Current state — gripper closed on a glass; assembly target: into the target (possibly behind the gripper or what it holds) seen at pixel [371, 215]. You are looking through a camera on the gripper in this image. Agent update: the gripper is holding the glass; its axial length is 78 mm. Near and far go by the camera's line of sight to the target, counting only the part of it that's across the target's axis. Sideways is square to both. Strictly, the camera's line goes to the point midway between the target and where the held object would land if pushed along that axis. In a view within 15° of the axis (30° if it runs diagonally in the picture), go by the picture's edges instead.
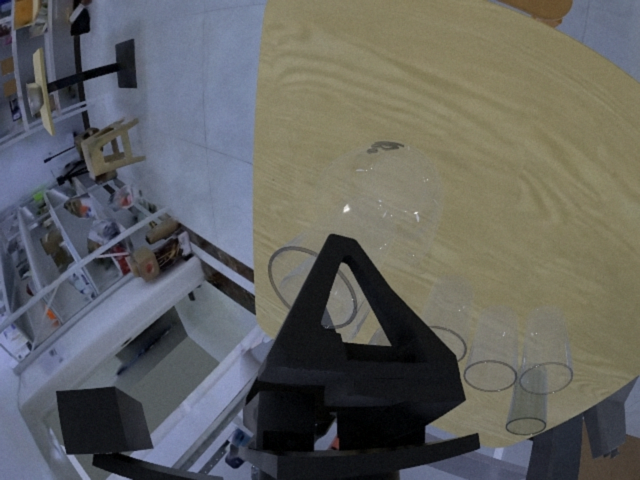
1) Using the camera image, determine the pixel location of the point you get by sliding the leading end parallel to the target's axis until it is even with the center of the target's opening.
x=367, y=222
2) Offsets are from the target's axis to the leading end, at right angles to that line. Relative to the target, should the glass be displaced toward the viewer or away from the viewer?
Toward the viewer
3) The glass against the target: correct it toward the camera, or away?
toward the camera
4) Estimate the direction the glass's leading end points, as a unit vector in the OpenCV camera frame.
[0.50, -0.50, 0.71]
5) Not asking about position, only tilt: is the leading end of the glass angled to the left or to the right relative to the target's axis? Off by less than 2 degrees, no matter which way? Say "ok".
ok
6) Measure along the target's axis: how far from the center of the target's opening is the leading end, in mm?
2.5 mm
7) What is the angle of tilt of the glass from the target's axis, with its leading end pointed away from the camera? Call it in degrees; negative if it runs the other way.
+1
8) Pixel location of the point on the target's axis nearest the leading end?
x=370, y=217
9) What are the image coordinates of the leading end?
x=365, y=224
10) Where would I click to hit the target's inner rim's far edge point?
x=341, y=251
